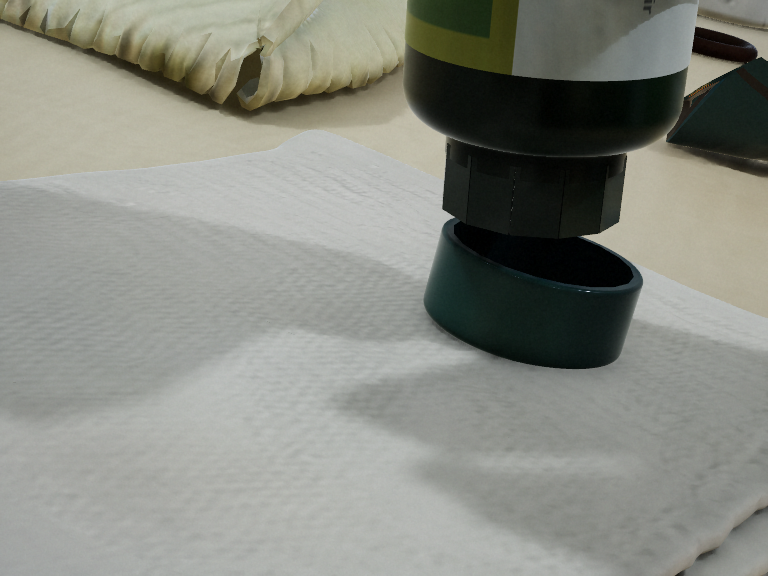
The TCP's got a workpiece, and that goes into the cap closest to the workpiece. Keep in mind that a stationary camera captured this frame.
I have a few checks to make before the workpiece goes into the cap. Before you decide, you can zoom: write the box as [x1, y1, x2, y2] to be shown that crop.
[360, 30, 760, 430]
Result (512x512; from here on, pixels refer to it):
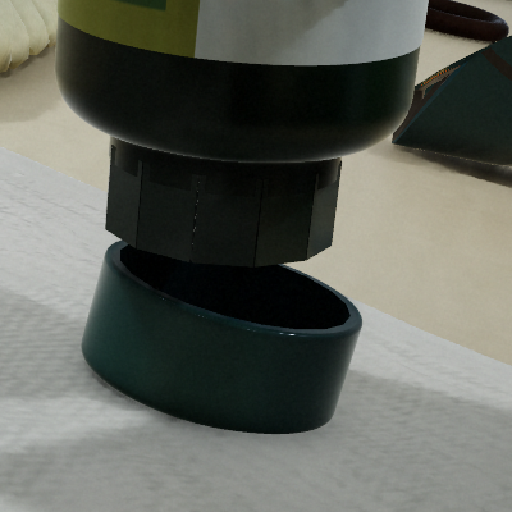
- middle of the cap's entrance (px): (234, 283)
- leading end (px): (217, 228)
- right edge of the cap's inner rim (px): (350, 316)
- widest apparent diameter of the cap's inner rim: 240 px
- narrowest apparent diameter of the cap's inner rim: 66 px
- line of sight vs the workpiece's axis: 72.1°
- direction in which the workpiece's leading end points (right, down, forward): [-0.06, 0.93, 0.36]
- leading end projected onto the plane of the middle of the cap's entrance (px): (203, 276)
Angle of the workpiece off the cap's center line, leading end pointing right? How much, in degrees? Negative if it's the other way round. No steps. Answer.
9.5
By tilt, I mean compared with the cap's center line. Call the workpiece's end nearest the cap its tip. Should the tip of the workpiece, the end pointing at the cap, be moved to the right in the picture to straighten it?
No
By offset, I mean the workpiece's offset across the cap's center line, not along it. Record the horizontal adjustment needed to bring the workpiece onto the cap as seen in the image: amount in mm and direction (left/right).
5 mm right
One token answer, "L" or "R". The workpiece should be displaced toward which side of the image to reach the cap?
R
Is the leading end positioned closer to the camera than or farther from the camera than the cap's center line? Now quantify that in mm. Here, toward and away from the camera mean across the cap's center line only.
closer, 1 mm
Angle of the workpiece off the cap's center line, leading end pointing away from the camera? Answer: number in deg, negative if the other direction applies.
3.4
